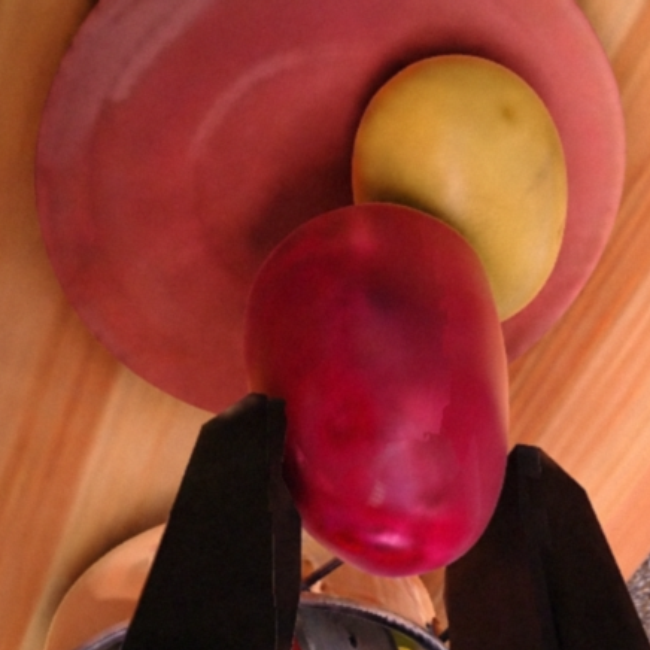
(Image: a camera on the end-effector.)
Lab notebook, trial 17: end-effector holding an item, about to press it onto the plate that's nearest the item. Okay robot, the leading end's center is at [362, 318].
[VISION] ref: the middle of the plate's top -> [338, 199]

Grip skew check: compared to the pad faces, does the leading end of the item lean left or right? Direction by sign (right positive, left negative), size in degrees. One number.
0
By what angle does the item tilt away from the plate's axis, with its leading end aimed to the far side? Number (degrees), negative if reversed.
-1
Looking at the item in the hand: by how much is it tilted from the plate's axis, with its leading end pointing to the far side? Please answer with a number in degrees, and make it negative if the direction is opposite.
-1
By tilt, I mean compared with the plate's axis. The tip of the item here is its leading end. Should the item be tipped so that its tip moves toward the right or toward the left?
Its tip should move toward the left.
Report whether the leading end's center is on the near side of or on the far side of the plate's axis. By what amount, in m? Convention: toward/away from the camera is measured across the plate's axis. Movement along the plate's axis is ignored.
Far side, 0.0049 m
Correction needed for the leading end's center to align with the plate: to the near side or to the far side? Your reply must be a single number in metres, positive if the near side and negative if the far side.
0.0049
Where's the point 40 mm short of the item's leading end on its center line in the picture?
[396, 513]
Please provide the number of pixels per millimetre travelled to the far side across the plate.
5.3
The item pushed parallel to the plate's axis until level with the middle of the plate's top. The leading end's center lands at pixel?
[341, 224]
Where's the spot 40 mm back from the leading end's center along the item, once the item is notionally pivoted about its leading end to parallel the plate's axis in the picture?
[405, 508]
